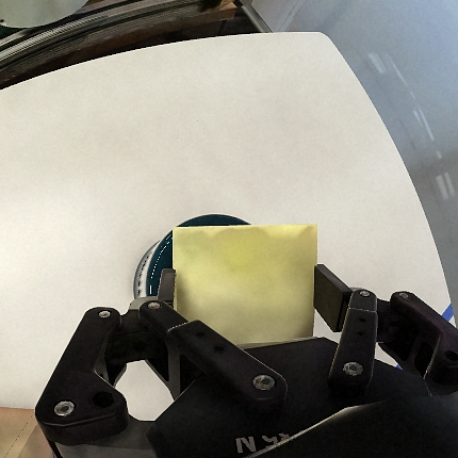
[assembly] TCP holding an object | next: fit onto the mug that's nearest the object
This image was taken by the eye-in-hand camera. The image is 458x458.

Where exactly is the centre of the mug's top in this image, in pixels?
(222, 286)

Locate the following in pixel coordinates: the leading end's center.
(242, 295)

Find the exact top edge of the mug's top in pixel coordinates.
(220, 214)

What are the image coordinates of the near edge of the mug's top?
(148, 286)

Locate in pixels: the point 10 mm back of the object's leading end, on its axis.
(246, 299)

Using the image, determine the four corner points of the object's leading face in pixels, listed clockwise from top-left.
(172, 224), (309, 223), (303, 356), (173, 362)

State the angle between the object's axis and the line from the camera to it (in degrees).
15.3°

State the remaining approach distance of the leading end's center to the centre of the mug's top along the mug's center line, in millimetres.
28.6 mm

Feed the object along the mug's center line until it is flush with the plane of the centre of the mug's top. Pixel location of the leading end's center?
(225, 295)

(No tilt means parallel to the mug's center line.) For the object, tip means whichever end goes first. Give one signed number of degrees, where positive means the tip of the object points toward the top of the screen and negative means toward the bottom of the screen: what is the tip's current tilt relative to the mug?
11.0

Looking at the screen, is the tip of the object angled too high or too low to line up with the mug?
Too high

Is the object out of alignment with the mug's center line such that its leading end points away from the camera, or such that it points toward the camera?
Away

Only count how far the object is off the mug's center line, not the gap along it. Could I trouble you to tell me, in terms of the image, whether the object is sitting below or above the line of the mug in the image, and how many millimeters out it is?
Below, 6.1 mm

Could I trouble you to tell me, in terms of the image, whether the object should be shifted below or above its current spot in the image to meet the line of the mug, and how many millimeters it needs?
Above, 6.1 mm

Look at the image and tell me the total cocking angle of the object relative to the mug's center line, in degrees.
17.1°

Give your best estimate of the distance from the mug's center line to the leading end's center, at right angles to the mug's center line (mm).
6.5 mm
